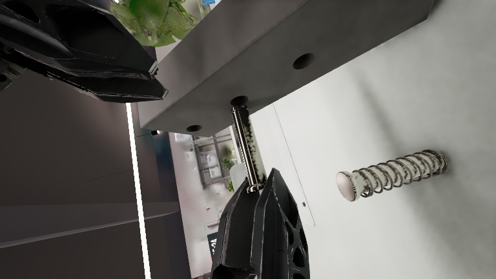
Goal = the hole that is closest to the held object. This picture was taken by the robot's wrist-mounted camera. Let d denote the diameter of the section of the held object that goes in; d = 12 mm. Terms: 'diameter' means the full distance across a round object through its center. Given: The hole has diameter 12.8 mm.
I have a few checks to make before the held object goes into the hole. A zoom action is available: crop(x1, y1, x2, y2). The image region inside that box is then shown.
crop(180, 70, 280, 170)
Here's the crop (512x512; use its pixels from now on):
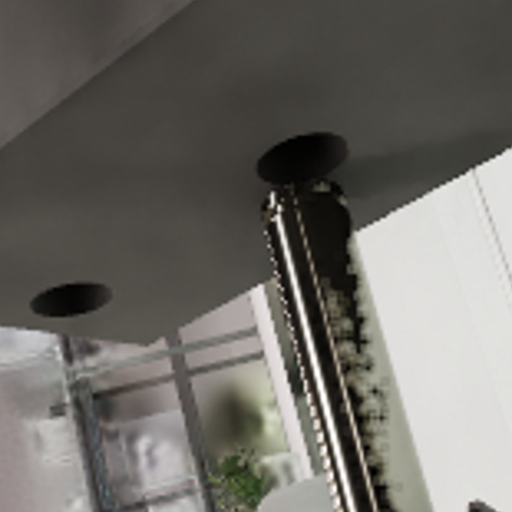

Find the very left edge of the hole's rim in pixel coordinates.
(256, 173)

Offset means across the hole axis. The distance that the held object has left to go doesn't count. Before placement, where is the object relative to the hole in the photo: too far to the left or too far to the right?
It's too far to the left.

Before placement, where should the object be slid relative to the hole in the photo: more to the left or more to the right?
It should be slid more to the right.

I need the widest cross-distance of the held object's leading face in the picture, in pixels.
86

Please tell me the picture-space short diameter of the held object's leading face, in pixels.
40

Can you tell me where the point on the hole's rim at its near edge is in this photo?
(296, 136)

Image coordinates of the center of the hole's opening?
(303, 159)

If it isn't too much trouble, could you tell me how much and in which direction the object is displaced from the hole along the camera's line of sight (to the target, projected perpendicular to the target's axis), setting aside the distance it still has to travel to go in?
8 mm away from the camera

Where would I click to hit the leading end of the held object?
(300, 199)

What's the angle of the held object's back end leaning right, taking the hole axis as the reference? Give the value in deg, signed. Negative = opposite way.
-0.7

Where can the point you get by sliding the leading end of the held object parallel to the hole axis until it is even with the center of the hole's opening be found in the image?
(298, 189)

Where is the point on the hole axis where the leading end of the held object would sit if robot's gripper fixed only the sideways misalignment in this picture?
(305, 169)

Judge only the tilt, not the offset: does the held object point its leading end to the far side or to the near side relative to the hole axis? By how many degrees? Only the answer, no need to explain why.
1.8° to the far side
